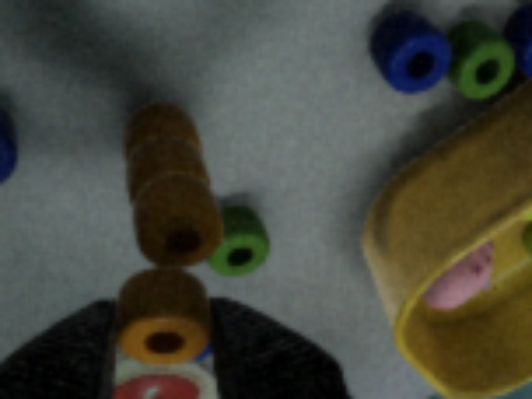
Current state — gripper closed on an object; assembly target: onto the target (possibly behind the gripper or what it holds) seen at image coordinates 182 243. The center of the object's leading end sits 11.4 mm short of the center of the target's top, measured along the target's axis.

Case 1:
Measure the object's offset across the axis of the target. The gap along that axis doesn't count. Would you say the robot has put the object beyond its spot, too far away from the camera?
Yes
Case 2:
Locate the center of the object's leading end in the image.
(162, 292)
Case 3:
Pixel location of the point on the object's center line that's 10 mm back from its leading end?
(163, 318)
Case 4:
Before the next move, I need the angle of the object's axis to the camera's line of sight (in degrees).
51 degrees
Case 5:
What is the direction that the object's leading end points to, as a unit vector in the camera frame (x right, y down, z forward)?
[-0.03, -0.63, 0.77]
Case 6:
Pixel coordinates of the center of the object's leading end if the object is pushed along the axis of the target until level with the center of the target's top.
(156, 264)
